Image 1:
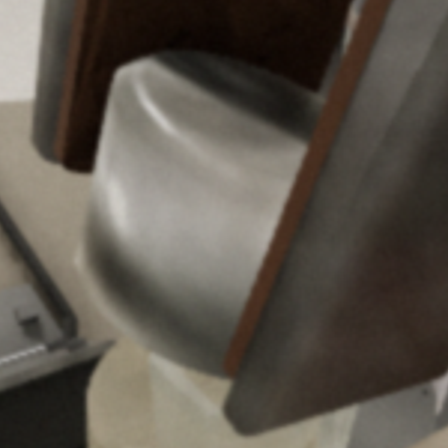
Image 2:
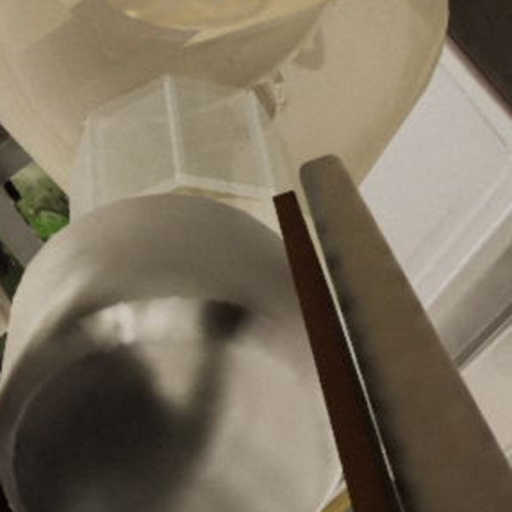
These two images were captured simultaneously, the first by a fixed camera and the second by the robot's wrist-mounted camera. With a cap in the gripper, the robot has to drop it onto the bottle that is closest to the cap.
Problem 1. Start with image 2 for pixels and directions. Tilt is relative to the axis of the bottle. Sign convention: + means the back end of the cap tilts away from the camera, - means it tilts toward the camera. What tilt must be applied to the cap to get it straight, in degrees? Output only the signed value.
+15
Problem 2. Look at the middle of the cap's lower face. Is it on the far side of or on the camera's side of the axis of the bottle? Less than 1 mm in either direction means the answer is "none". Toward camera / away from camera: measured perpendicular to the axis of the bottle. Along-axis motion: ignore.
far side
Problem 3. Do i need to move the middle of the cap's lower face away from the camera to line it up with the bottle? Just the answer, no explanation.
no
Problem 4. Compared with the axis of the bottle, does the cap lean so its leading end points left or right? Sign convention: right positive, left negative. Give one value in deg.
1
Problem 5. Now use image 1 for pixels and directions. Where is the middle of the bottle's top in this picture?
(267, 339)
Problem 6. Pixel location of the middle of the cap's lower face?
(239, 288)
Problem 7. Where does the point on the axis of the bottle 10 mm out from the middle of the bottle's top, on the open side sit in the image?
(273, 276)
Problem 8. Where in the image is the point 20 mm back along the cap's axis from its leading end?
(300, 132)
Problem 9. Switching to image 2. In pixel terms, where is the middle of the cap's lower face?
(164, 330)
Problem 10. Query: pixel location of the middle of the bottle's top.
(192, 267)
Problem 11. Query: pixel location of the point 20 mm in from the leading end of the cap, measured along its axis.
(173, 465)
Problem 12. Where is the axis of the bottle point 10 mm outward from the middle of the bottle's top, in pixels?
(201, 343)
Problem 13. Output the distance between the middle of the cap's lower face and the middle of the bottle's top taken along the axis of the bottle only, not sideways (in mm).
5.6 mm
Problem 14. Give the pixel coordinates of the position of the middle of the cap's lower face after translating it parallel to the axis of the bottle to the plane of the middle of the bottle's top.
(160, 288)
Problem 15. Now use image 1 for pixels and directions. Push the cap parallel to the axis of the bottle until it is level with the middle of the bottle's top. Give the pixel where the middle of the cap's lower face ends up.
(238, 323)
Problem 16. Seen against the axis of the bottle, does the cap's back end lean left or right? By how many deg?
right, 14 degrees
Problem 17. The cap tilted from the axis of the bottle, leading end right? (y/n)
no
